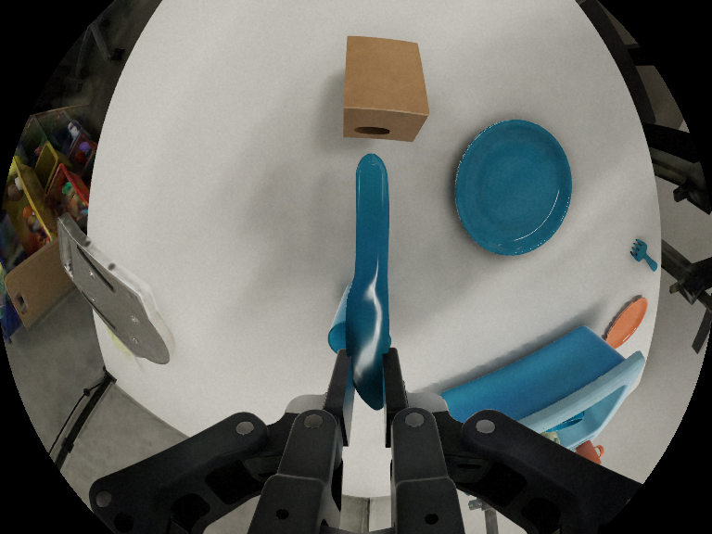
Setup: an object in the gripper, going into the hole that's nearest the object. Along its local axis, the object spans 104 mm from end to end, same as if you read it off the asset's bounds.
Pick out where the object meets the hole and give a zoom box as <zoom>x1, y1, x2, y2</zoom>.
<zoom>300, 50, 530, 280</zoom>
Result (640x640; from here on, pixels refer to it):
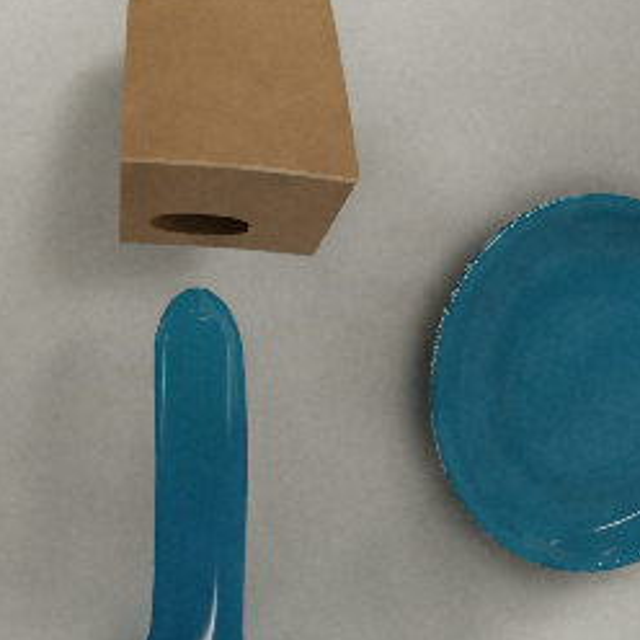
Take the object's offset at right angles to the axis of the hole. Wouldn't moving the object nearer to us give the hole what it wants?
No
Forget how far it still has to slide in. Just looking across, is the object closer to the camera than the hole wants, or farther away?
closer
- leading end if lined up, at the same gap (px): (200, 300)
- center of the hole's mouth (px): (200, 224)
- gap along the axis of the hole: 12.6 mm
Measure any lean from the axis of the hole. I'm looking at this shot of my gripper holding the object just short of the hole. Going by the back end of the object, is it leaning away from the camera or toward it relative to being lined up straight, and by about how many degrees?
Away from the camera, 5°
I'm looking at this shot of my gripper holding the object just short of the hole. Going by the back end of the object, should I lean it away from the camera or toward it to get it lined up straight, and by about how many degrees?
Toward the camera, 5°
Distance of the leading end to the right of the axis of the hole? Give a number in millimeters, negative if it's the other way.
-0.4
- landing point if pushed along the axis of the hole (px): (197, 212)
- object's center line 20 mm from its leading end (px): (198, 434)
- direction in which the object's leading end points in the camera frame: [0.00, -1.00, -0.10]
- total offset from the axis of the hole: 3.3 mm
